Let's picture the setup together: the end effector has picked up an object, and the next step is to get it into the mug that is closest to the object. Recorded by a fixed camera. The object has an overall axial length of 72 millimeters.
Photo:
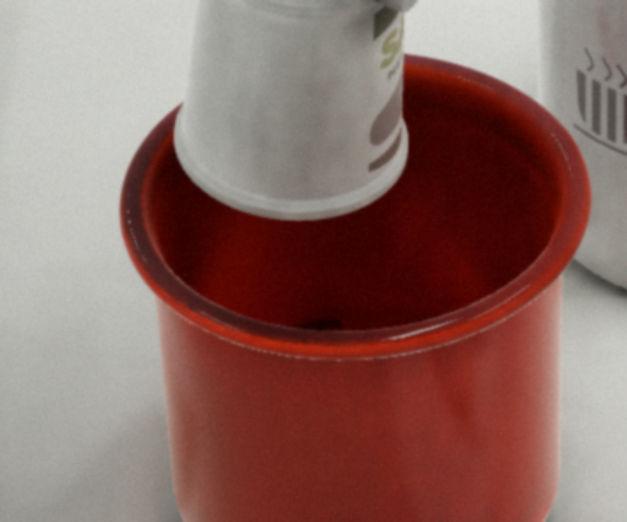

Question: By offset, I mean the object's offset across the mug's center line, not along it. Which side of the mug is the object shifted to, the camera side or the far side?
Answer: The far side, 7.0 mm.
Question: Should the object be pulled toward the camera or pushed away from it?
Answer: pulled
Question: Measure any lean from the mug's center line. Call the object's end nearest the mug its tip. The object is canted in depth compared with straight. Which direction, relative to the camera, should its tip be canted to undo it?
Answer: Toward the camera
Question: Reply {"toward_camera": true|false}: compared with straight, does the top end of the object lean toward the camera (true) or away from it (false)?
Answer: {"toward_camera": true}
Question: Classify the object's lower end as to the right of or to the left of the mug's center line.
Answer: left
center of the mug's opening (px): [356, 191]
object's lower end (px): [291, 144]
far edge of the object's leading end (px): [287, 69]
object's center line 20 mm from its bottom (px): [297, 64]
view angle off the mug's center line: 51°
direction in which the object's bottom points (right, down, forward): [-0.09, 0.74, 0.67]
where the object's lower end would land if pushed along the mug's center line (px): [293, 172]
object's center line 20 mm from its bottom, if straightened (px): [285, 61]
